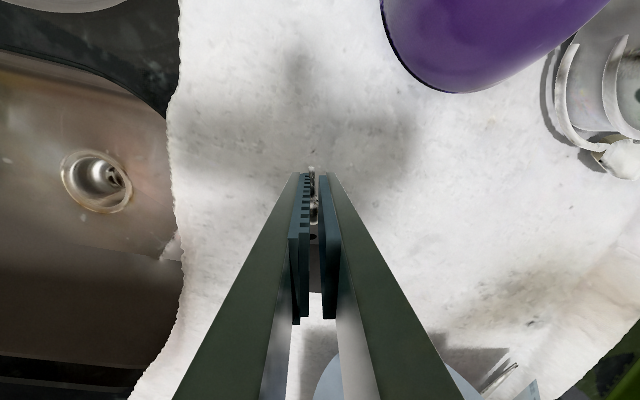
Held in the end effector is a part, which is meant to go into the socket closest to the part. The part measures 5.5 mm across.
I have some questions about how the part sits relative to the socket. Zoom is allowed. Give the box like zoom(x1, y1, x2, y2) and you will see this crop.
zoom(220, 140, 370, 290)
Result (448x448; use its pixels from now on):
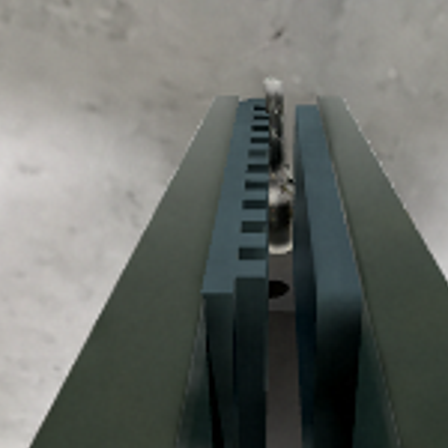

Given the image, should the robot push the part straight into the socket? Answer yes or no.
No. Swing the part's tail end 20.1° away from the camera, pivoting on its leading end. Shift the part 2 mm left and 7 mm away from the camera. Then slide it straight in.
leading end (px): [277, 243]
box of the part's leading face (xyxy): [258, 230, 296, 257]
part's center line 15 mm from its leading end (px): [275, 160]
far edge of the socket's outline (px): [269, 279]
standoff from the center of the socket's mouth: 11 mm
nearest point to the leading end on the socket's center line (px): [266, 226]
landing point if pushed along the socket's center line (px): [281, 310]
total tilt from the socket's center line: 20.1°
